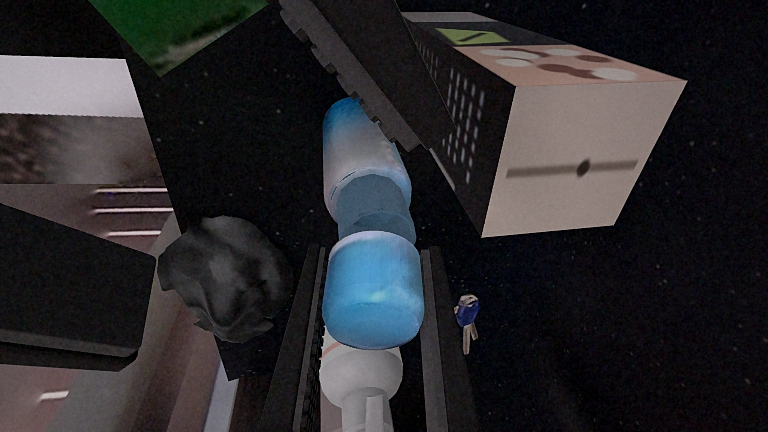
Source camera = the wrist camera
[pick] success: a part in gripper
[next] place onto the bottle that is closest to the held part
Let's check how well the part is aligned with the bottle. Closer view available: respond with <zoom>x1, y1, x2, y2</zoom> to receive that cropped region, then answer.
<zoom>270, 150, 500, 380</zoom>
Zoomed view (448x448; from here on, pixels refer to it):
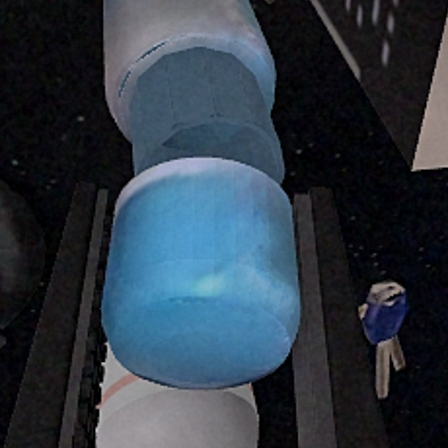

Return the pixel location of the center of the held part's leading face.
(203, 220)

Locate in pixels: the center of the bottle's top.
(211, 178)

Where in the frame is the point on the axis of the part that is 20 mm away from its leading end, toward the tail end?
(201, 299)

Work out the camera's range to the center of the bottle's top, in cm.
14.5 cm

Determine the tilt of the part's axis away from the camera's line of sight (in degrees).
50

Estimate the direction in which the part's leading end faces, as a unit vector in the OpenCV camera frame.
[0.00, -0.67, 0.74]

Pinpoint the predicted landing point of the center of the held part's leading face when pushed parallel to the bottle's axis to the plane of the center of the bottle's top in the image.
(200, 205)

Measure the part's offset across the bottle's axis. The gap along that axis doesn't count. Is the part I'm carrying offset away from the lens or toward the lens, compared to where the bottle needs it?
It's offset away from the lens.

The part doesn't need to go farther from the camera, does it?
No, it doesn't.

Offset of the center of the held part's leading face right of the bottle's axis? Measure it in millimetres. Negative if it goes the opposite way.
-3

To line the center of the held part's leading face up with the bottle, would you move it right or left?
right

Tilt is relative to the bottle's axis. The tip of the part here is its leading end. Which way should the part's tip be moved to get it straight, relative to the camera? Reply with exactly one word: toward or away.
away

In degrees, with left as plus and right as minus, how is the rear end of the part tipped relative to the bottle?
+9°

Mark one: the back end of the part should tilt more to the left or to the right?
right
